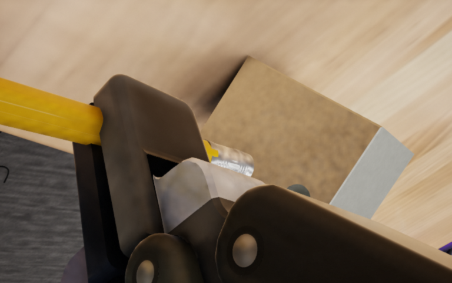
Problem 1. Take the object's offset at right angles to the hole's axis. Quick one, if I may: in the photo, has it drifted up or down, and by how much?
Up, 2 mm
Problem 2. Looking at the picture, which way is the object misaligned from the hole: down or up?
Up
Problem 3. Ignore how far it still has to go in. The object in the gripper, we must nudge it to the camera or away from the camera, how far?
Away from the camera, 2 mm.
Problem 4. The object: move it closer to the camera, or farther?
Farther
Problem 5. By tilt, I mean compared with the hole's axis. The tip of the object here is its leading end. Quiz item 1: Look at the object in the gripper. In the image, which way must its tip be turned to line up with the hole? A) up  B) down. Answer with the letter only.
B
